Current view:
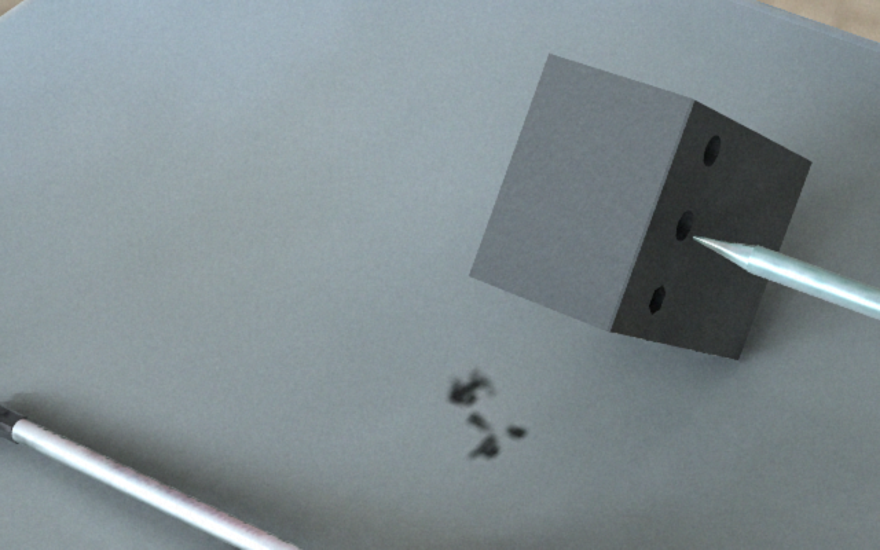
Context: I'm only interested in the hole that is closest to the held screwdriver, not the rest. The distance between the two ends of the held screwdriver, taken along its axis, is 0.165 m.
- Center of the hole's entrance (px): (684, 225)
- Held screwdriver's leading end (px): (697, 238)
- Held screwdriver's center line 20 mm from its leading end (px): (787, 271)
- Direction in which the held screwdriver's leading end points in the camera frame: [-0.84, -0.33, 0.44]
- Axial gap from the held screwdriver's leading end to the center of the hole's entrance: 3 mm
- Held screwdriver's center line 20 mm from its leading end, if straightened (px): (785, 270)
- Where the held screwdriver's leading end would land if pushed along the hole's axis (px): (682, 233)
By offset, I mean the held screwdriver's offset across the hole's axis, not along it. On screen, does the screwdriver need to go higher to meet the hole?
Yes
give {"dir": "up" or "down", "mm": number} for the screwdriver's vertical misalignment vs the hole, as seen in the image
{"dir": "down", "mm": 2}
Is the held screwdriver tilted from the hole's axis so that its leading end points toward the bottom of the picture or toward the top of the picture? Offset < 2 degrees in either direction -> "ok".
ok
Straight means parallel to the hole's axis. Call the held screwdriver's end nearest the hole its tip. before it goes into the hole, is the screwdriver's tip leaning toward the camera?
yes
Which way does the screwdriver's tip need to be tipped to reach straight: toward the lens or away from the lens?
Away from the lens, by 5°.
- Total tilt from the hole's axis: 5 degrees
